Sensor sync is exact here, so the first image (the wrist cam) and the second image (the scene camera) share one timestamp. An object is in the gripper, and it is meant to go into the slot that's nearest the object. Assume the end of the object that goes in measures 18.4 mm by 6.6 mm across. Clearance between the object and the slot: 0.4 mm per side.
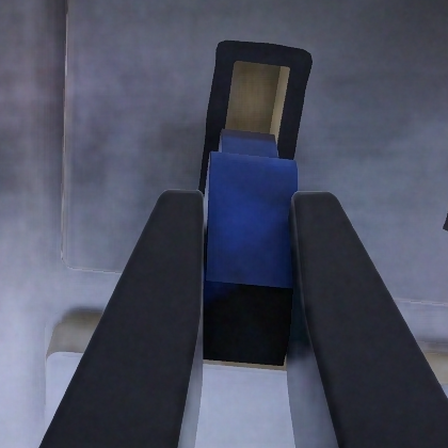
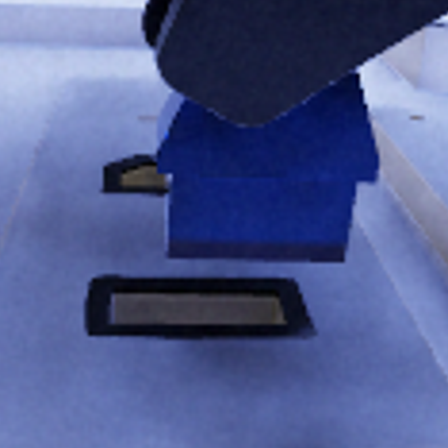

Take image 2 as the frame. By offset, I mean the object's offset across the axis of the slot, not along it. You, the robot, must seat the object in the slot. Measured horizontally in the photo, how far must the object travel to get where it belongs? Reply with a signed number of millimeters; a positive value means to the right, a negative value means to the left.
-5.6 mm
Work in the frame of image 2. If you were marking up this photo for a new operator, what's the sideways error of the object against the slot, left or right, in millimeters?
Right, 5.6 mm
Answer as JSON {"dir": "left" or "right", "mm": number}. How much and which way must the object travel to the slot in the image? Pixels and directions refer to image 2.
{"dir": "left", "mm": 5.6}
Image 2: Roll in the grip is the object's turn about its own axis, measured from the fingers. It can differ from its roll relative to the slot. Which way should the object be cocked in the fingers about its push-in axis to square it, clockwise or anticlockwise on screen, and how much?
anticlockwise, 6°
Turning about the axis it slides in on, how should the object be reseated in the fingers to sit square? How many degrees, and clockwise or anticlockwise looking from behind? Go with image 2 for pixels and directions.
6 degrees anticlockwise
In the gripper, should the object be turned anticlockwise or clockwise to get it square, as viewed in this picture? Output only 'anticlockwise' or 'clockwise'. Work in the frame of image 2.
anticlockwise
